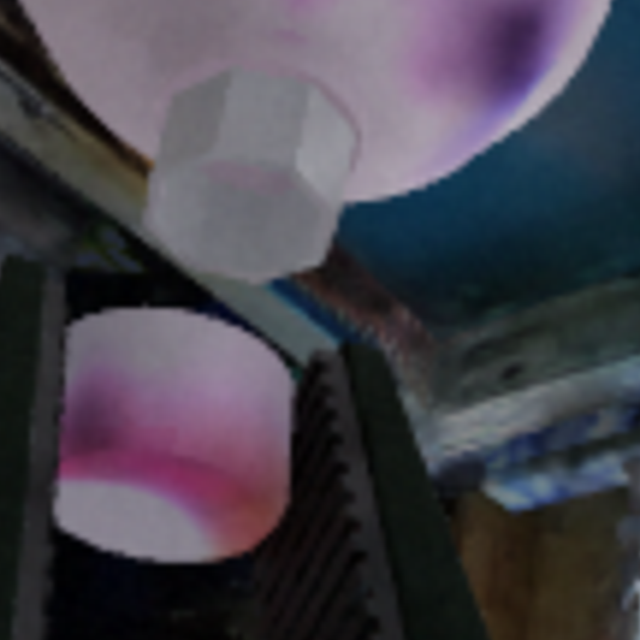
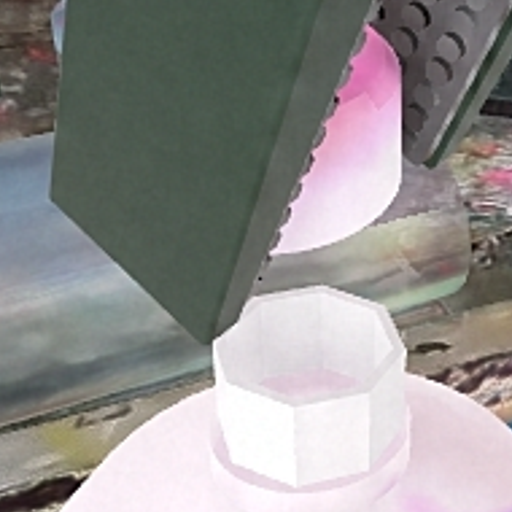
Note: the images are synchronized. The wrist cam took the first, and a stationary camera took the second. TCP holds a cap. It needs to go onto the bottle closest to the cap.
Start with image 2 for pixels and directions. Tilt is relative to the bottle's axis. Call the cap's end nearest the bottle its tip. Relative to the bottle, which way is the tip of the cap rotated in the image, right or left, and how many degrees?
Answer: Right, 2 degrees
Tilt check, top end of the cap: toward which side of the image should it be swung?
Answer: Right
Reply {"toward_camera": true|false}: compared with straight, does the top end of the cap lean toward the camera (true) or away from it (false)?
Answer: {"toward_camera": true}
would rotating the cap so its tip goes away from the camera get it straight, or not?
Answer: no
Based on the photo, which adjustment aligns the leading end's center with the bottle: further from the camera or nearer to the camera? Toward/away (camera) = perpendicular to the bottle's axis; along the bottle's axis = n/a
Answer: nearer
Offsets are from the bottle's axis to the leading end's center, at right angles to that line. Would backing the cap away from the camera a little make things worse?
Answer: Yes
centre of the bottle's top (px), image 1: [237, 220]
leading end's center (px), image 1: [167, 382]
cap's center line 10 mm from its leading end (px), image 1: [158, 461]
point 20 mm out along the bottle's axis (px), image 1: [204, 367]
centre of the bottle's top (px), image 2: [309, 342]
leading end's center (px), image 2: [278, 177]
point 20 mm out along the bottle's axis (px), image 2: [306, 199]
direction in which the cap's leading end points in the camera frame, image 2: [-0.05, 0.78, 0.63]
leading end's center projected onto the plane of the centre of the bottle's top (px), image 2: [283, 312]
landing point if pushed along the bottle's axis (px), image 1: [200, 244]
